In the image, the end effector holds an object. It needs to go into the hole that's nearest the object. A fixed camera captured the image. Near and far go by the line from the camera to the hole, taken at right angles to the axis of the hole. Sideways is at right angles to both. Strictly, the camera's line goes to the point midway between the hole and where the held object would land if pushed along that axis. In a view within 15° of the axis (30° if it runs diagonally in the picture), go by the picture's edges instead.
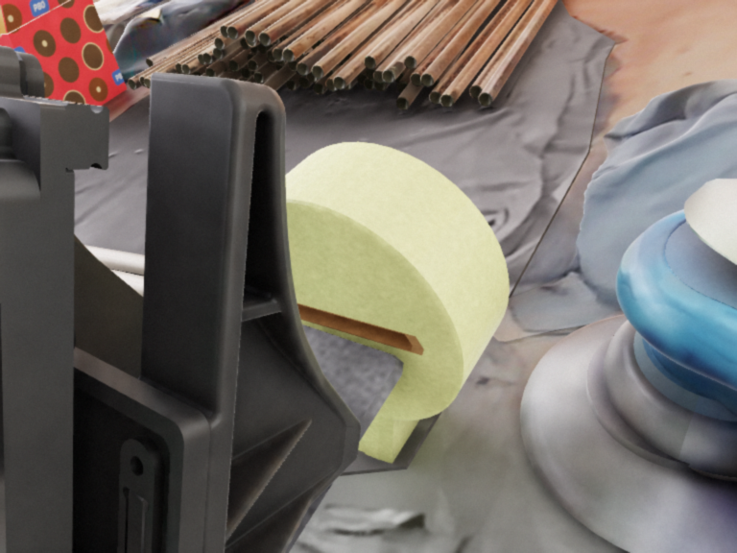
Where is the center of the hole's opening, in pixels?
(333, 321)
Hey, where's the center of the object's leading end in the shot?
(336, 335)
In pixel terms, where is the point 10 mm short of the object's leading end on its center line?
(320, 356)
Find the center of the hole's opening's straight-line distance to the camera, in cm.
21.6 cm
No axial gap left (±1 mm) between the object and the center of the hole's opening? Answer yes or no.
yes
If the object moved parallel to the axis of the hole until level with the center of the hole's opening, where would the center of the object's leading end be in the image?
(337, 334)
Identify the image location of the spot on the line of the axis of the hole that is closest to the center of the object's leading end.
(332, 322)
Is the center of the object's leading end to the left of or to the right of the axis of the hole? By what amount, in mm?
right, 3.9 mm
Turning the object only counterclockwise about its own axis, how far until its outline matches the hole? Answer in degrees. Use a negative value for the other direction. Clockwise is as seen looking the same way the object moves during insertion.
1
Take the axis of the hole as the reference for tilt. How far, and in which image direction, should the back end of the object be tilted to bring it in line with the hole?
3° to the left
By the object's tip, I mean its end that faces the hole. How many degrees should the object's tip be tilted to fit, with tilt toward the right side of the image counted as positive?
3°
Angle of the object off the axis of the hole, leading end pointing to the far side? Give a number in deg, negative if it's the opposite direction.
-5
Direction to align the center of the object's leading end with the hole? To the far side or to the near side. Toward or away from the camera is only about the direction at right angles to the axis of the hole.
near side
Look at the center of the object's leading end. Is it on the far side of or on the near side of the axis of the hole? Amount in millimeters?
far side, 4.7 mm
